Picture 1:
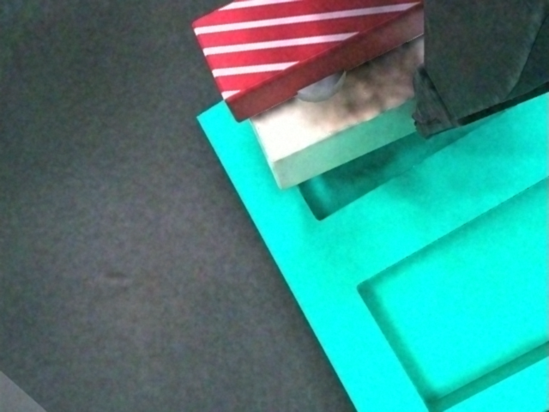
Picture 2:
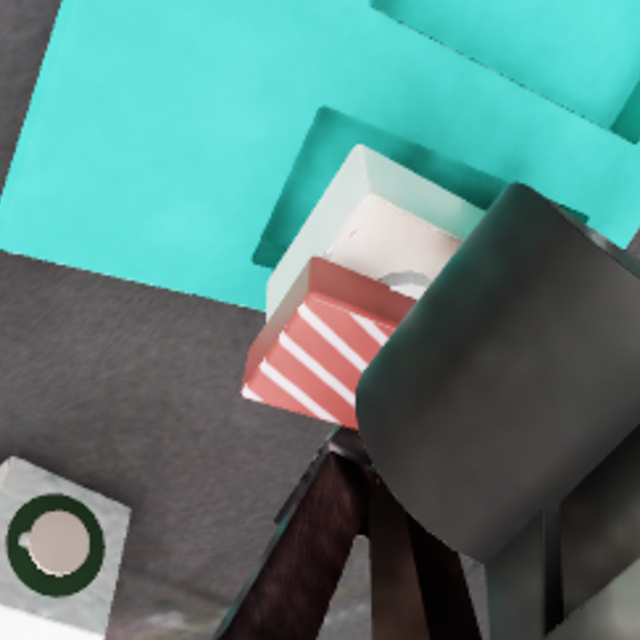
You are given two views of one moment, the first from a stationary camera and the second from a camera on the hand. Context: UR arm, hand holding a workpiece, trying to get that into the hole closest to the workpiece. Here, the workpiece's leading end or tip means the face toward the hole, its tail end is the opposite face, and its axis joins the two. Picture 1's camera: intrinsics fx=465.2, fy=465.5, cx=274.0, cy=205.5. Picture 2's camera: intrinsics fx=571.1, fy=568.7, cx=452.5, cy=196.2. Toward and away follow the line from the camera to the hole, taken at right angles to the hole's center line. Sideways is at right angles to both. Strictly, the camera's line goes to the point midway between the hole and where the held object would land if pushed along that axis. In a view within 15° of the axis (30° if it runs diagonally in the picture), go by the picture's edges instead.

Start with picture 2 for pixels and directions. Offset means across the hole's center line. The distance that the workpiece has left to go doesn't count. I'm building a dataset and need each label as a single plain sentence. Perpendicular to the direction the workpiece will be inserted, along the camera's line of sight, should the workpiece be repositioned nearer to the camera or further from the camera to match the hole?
It should be repositioned nearer to the camera.
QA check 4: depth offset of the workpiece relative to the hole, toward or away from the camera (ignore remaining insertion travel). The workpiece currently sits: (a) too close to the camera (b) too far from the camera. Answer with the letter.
b
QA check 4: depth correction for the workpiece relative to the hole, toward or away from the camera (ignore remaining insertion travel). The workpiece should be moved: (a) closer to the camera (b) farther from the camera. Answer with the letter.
a
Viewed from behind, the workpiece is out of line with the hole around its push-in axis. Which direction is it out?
Clockwise
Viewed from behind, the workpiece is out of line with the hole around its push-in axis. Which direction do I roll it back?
Counterclockwise
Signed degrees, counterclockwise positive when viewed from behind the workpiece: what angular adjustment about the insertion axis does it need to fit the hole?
+5.7
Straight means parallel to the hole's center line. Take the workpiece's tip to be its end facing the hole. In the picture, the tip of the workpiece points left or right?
right
